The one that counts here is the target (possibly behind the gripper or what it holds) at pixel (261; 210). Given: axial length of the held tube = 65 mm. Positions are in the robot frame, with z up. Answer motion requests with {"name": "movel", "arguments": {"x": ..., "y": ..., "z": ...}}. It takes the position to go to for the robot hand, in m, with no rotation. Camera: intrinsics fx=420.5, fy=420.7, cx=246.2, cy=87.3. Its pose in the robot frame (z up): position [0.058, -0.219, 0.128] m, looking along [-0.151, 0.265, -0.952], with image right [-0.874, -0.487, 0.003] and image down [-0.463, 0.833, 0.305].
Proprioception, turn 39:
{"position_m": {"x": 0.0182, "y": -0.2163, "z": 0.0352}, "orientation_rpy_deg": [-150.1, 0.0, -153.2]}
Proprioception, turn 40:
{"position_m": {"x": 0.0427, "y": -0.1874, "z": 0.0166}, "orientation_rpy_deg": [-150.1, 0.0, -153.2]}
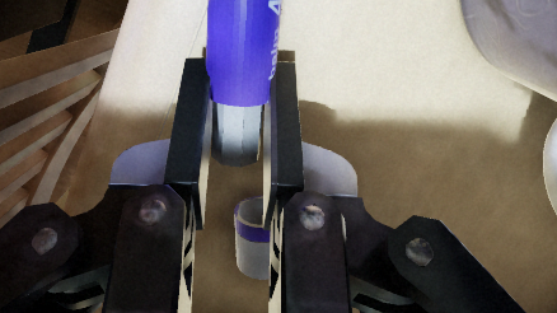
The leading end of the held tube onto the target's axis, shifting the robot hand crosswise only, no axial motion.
{"name": "movel", "arguments": {"x": 0.0363, "y": -0.1911, "z": 0.0031}}
